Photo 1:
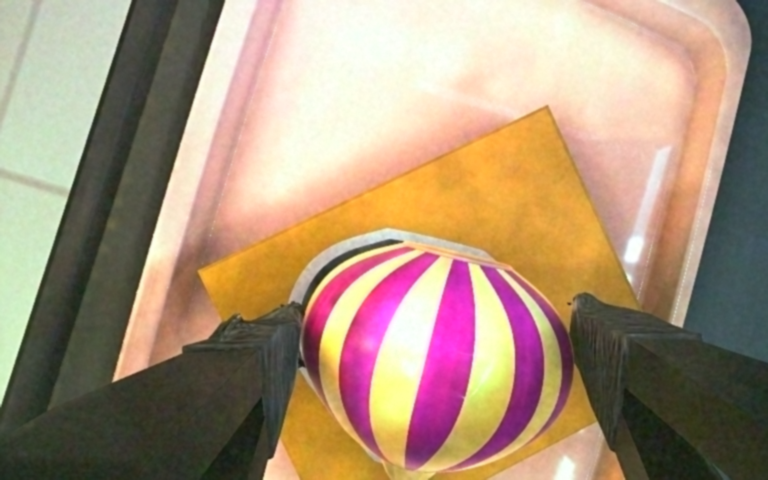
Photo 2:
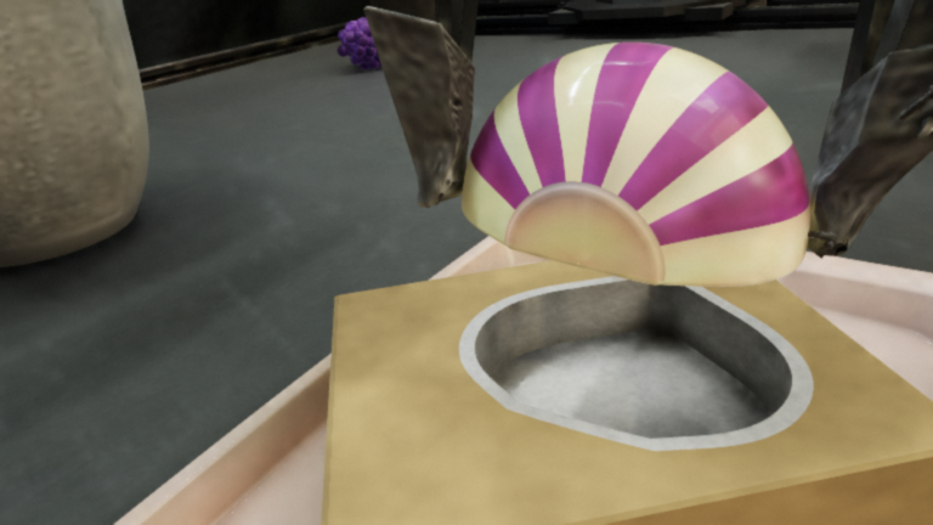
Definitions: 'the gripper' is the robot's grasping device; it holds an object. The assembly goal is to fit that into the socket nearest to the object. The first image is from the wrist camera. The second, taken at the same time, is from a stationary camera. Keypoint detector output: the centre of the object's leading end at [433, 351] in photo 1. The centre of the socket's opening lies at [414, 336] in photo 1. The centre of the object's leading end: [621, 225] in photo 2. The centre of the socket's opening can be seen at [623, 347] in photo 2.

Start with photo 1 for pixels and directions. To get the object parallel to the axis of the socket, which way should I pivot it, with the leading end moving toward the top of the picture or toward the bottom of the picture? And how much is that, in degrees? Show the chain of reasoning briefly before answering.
Leading end at [433, 351]
30 mm back along its center line: [444, 387]
If it were straight, that would be at [464, 379]
The difference has a component of 7.7 px toward the bottom of the picture
At about 5.84 px/mm, that's 7.7 / 5.84 = 1.3 mm
Its back end leans asin(1.3 / 30) = 2° that way, so its leading end points toward the top of the picture
Final answer: 2 deg down
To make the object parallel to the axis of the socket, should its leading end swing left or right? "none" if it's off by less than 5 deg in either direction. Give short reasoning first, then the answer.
Leading end at [433, 351]
30 mm back along its center line: [444, 387]
If it were straight, that would be at [464, 379]
The difference has a component of 19.8 px left
At about 5.75 px/mm, that's 19.8 / 5.75 = 3.4 mm
Its back end leans asin(3.4 / 30) = 7° that way, so its leading end points right
Final answer: left
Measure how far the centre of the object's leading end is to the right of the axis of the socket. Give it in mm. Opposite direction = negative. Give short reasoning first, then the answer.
Leading end at [433, 351], socket at [414, 336]
Gap along the axis ≈ 25.5 mm
Pushed straight in, it lands at [416, 334]
Its miss has a component of 1.4 px right
Scale that way ≈ 3.99 px/mm
Offset = 1.4 / 3.99 = 0.4 mm
Final answer: 0.4
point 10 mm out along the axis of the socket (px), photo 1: [421, 342]
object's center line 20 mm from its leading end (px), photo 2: [637, 109]
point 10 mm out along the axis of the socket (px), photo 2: [623, 302]
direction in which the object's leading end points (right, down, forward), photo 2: [-0.02, 0.90, 0.44]
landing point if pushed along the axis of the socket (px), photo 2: [621, 348]
